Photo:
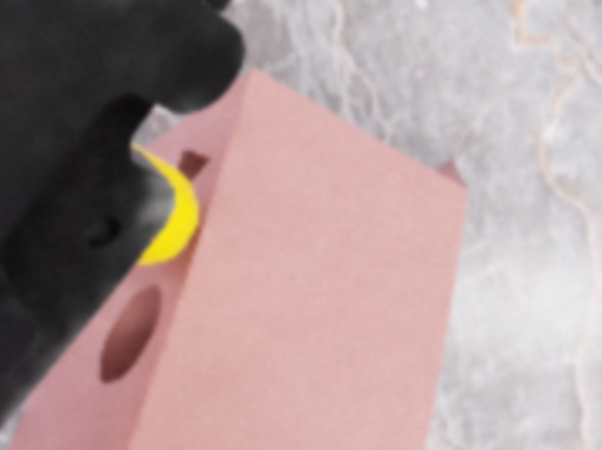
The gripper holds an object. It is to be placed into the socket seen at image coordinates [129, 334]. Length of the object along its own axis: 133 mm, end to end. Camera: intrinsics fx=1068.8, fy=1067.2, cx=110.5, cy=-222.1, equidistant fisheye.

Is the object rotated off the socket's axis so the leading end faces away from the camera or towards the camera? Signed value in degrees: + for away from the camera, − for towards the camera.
13
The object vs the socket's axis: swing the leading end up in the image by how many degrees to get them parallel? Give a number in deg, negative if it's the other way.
0
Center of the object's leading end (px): [180, 231]
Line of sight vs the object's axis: 57 deg
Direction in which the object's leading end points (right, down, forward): [0.76, 0.59, 0.29]
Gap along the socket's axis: 1.6 mm
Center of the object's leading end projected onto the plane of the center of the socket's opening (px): [188, 236]
